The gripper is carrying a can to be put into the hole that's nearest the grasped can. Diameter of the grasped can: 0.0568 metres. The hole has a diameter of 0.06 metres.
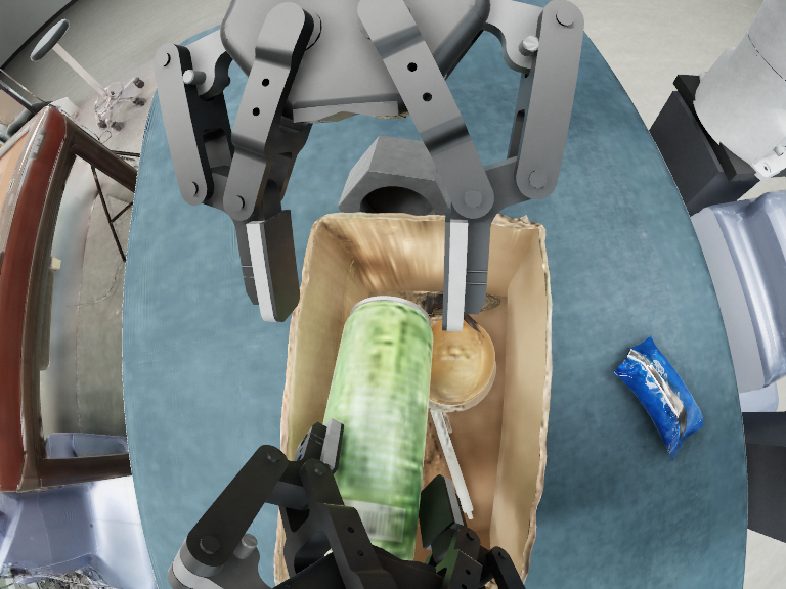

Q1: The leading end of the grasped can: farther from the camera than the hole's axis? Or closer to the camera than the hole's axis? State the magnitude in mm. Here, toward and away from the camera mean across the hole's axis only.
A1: farther, 4.3 mm
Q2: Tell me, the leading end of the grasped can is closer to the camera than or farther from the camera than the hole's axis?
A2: farther
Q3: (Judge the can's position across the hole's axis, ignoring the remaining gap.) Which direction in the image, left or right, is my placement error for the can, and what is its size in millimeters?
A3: Right, 8.5 mm
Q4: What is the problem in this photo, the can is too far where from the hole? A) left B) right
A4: B
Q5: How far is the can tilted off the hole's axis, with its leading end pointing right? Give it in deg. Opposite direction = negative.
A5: -1
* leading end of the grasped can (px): (390, 321)
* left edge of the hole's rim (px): (359, 209)
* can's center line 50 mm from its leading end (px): (380, 391)
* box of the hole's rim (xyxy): [359, 186, 434, 241]
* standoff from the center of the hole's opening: 92.2 mm
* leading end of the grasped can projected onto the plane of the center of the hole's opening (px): (406, 221)
